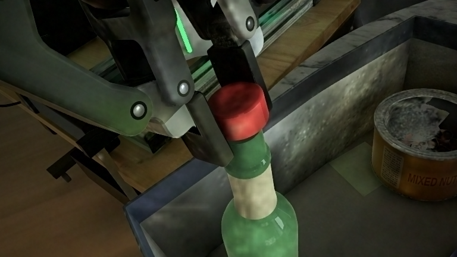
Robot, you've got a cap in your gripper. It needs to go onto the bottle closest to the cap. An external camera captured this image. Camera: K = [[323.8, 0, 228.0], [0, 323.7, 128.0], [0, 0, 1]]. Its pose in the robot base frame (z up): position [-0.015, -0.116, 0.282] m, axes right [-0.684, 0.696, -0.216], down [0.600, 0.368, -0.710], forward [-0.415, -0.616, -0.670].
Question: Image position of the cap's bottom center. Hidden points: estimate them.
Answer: [241, 120]
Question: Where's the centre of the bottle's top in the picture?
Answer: [238, 127]
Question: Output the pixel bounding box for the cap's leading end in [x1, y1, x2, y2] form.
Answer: [214, 102, 269, 141]
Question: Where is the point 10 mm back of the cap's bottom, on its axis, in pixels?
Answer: [235, 103]
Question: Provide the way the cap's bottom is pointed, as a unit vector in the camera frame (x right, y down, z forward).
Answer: [0.29, 0.72, 0.63]
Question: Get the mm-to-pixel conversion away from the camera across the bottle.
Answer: 1.4
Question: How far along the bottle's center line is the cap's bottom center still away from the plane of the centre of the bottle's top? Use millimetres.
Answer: 4 mm
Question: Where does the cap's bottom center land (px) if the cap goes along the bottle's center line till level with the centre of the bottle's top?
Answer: [242, 127]
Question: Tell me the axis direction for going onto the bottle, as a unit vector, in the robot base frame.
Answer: [0.00, 0.00, -1.00]
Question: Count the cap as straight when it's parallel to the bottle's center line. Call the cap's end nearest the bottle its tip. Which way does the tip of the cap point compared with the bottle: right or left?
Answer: Right
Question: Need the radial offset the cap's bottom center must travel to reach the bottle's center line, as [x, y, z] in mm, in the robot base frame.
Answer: [1.4, -1.3, 0.0]
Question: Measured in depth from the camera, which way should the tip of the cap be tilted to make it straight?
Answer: Away from the camera
